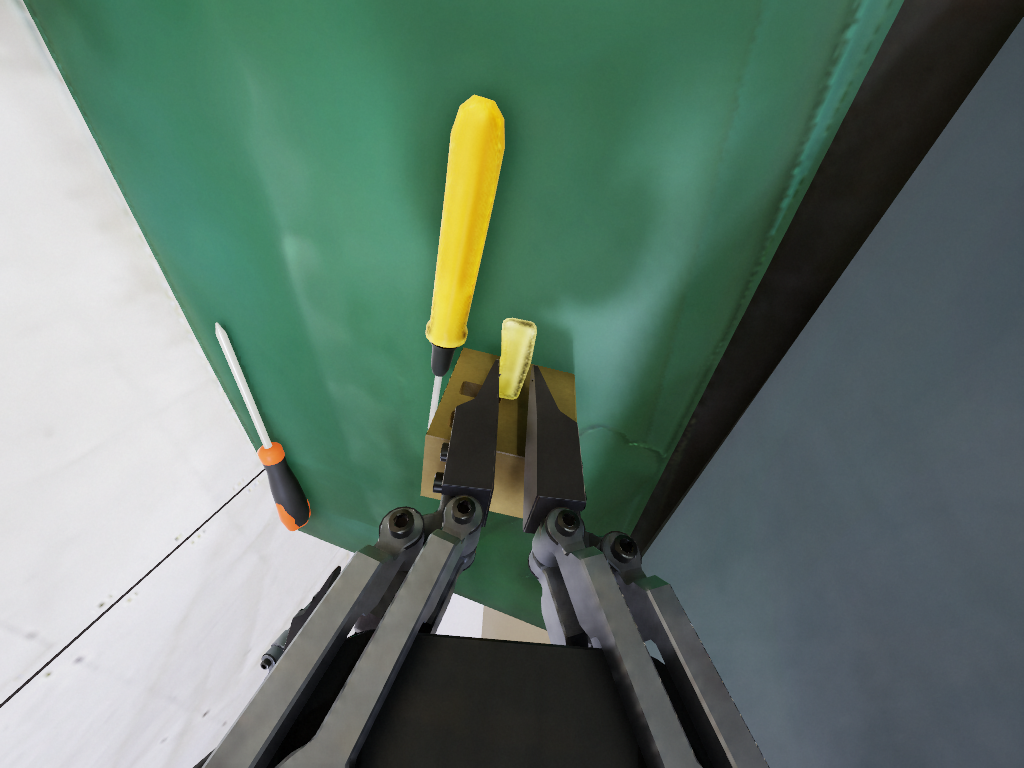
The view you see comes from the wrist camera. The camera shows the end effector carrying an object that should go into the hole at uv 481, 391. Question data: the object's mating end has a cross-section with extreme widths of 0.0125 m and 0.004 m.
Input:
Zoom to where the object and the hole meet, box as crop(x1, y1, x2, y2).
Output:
crop(420, 250, 580, 410)
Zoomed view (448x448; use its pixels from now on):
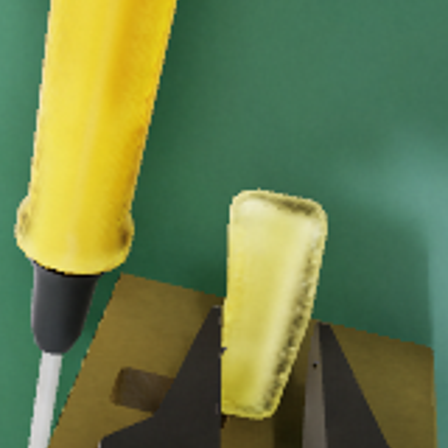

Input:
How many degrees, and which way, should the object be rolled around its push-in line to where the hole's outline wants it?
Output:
8° clockwise.

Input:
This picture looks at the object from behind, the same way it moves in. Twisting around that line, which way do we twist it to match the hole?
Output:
Clockwise.

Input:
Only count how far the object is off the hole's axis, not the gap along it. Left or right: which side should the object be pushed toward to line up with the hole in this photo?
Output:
left

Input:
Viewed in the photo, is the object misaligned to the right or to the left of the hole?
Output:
Right
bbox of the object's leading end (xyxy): [200, 395, 270, 423]
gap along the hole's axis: 0.9 mm
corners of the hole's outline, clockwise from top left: (121, 365), (233, 392), (225, 430), (107, 402)

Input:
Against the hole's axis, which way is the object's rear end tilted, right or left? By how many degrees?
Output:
0 degrees
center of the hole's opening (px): (172, 397)
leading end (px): (235, 409)

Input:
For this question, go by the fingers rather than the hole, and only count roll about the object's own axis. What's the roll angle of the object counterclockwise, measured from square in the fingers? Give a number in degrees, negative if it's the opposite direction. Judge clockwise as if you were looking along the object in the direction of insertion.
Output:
3
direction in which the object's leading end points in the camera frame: [-0.21, 0.76, 0.61]
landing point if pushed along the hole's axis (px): (234, 413)
